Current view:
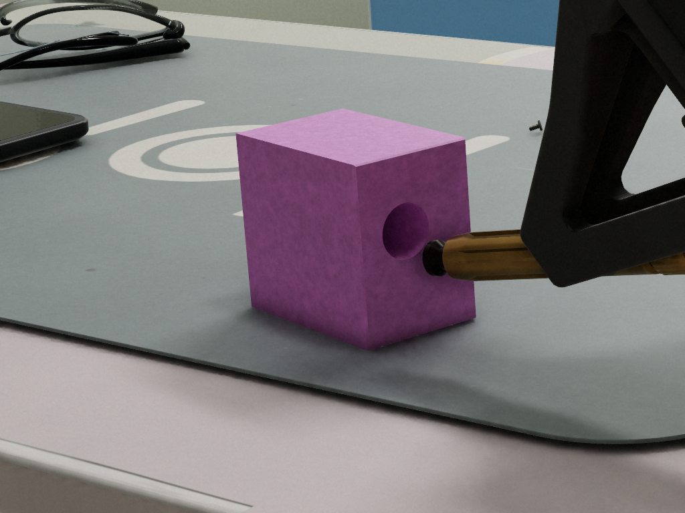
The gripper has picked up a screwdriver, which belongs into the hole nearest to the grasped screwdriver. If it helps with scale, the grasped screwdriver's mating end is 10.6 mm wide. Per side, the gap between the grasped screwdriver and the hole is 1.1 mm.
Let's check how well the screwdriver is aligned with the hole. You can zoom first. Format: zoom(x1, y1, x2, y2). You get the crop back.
zoom(330, 130, 580, 380)
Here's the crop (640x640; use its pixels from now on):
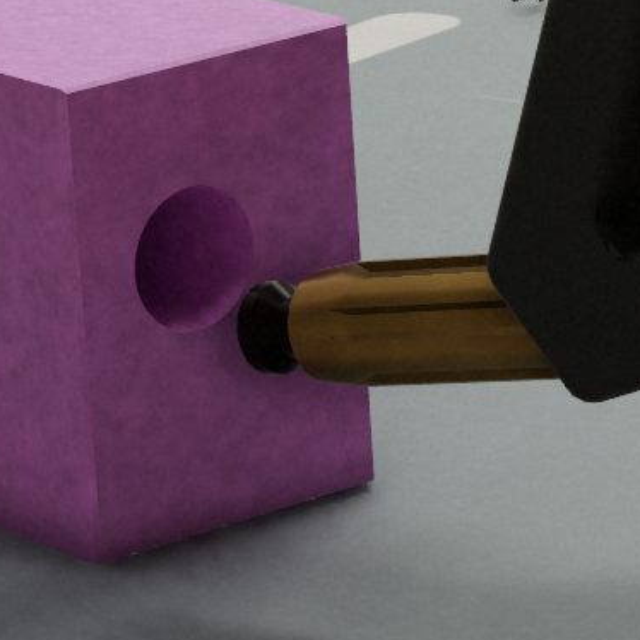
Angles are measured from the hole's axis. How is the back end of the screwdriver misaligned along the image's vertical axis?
Tilted up
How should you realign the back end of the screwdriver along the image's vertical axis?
Tilt it down
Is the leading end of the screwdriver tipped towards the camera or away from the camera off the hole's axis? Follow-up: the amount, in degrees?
towards, 5 degrees
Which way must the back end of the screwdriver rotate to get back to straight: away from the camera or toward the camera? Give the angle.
Toward the camera, 5°
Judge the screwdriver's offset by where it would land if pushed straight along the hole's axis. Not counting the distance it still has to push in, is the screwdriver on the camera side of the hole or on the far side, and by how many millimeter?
On the far side, 3 mm.
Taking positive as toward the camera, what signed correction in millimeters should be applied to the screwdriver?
+3 mm
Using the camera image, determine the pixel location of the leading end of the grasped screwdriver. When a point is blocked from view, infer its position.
[266, 328]
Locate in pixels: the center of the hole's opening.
[194, 258]
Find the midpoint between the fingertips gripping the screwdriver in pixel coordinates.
[583, 298]
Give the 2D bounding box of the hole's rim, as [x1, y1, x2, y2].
[134, 185, 253, 331]
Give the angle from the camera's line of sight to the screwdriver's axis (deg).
46 degrees
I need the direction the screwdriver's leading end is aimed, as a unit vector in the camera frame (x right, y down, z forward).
[-0.69, 0.04, 0.72]
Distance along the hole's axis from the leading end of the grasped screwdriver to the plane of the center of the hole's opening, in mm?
9 mm
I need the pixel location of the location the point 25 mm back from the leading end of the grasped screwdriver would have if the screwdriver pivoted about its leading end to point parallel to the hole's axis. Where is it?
[453, 386]
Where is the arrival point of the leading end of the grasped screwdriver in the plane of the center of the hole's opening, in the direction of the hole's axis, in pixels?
[205, 309]
